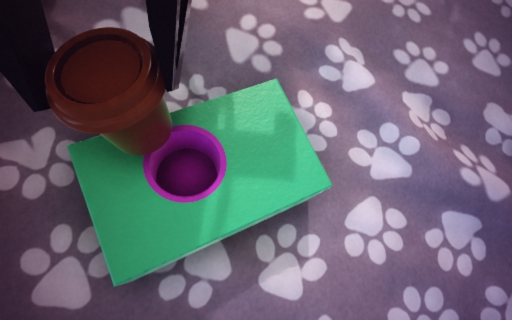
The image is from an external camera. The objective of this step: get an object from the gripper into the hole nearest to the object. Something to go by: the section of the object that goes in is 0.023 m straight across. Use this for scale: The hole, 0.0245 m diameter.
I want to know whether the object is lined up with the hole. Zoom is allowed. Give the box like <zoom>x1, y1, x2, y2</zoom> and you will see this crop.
<zoom>40, 10, 270, 240</zoom>
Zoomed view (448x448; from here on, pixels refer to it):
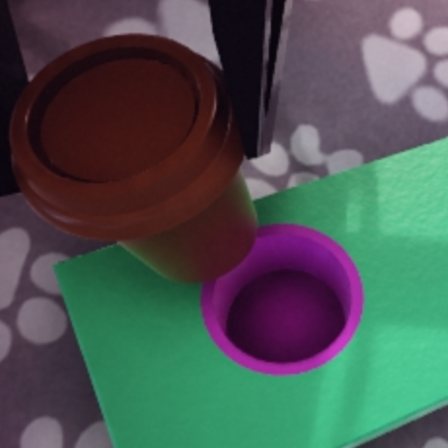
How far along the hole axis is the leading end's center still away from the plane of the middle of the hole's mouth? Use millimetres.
5 mm
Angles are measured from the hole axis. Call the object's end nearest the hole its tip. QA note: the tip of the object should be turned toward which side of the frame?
Left
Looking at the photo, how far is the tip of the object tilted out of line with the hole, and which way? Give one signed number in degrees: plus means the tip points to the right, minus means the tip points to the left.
9°
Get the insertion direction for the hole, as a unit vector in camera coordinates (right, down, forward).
[-0.18, 0.31, 0.94]
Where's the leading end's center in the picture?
[203, 235]
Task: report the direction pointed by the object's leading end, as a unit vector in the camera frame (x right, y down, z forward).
[0.02, 0.40, 0.92]
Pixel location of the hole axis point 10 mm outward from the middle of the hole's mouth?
[282, 278]
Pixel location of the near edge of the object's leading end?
[213, 284]
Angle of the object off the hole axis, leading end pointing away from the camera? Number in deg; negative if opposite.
-9
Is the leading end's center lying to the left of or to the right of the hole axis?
Left
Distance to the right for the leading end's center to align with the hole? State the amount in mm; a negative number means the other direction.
11
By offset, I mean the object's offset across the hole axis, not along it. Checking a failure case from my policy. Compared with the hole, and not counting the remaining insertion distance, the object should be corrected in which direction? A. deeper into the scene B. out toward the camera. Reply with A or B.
B
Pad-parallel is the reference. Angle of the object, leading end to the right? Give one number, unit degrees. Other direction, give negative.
0
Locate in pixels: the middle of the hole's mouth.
[284, 296]
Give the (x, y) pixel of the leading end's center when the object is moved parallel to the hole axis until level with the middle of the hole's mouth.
[207, 245]
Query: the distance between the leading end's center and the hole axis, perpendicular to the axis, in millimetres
17 mm
